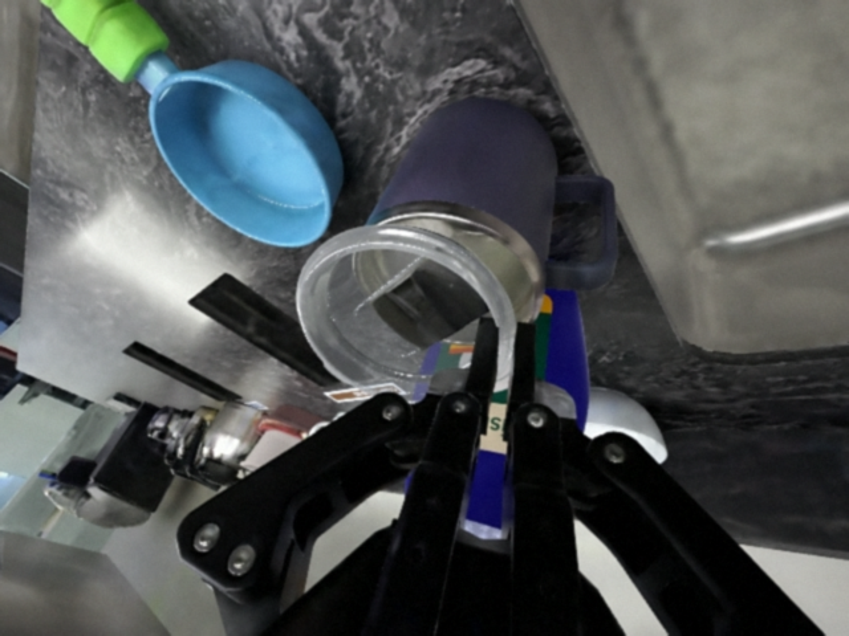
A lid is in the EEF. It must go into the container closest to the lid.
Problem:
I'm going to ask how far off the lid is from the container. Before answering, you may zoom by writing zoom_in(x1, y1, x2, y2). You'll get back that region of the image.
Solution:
zoom_in(190, 90, 620, 520)
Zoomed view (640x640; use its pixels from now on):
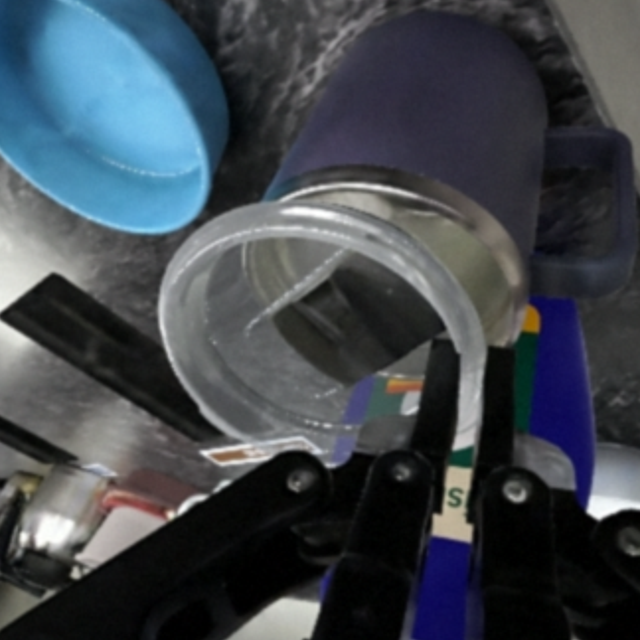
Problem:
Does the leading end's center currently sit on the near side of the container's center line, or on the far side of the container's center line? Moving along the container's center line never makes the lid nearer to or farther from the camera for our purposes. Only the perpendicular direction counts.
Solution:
Near side
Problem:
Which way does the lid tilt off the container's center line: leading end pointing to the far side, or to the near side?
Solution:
Far side
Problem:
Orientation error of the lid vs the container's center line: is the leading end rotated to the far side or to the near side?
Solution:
Far side
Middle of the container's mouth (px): (375, 302)
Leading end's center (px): (328, 326)
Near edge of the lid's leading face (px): (366, 208)
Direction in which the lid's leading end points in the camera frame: [0.21, -0.61, 0.76]
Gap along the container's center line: 17 mm
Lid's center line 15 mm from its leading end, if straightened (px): (312, 368)
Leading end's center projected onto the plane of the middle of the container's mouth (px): (345, 282)
